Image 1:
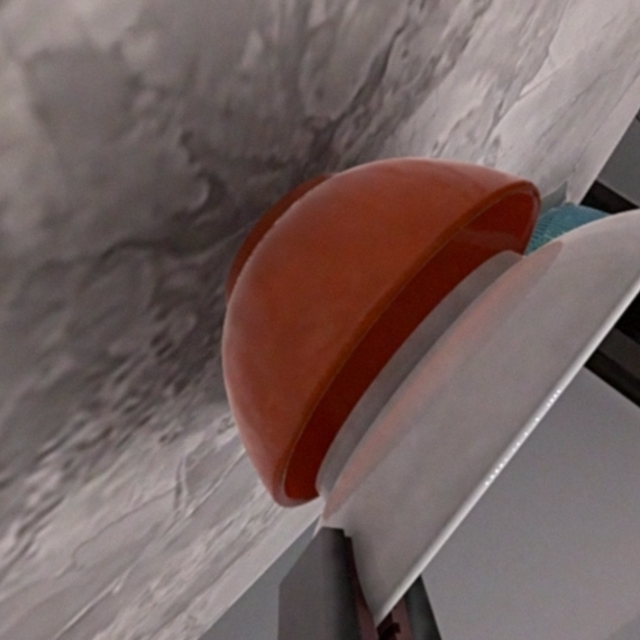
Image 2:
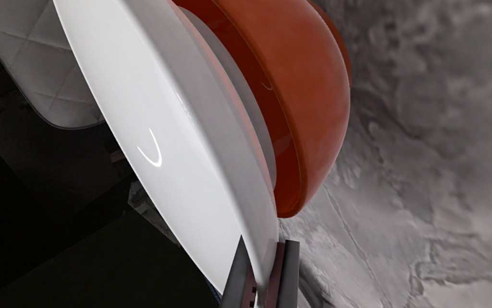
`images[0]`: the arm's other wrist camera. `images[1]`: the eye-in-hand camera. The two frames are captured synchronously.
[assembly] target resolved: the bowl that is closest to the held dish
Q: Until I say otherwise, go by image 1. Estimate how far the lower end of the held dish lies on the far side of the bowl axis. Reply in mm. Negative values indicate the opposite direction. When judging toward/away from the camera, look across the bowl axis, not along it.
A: -1
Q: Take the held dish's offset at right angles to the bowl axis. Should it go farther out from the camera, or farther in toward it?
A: Farther out from the camera, 1 mm.
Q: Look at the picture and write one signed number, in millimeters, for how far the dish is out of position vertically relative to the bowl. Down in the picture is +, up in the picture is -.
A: +5 mm
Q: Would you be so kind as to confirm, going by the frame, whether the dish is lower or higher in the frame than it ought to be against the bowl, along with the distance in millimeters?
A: Lower, 5 mm
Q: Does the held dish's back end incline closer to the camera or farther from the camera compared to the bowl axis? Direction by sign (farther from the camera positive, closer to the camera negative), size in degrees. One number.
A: 1
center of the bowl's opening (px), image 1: (423, 351)
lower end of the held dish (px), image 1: (423, 372)
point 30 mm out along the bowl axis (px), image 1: (504, 416)
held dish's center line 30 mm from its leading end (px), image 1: (505, 440)
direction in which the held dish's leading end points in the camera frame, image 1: [-0.76, -0.60, 0.24]
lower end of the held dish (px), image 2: (211, 109)
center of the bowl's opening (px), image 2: (216, 106)
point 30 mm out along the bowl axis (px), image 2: (155, 139)
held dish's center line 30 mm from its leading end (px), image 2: (148, 142)
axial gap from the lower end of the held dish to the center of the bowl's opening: 4 mm
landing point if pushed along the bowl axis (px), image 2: (219, 104)
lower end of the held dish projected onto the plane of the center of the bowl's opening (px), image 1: (412, 364)
